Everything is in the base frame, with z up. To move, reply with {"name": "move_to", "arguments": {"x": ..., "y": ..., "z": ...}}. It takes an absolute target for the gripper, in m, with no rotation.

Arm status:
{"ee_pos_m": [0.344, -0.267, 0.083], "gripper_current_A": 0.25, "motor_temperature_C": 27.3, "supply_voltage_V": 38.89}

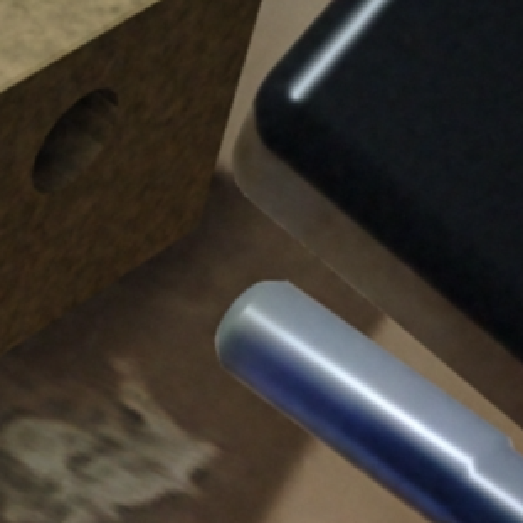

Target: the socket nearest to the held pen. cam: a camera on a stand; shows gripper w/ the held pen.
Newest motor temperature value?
27.3 C
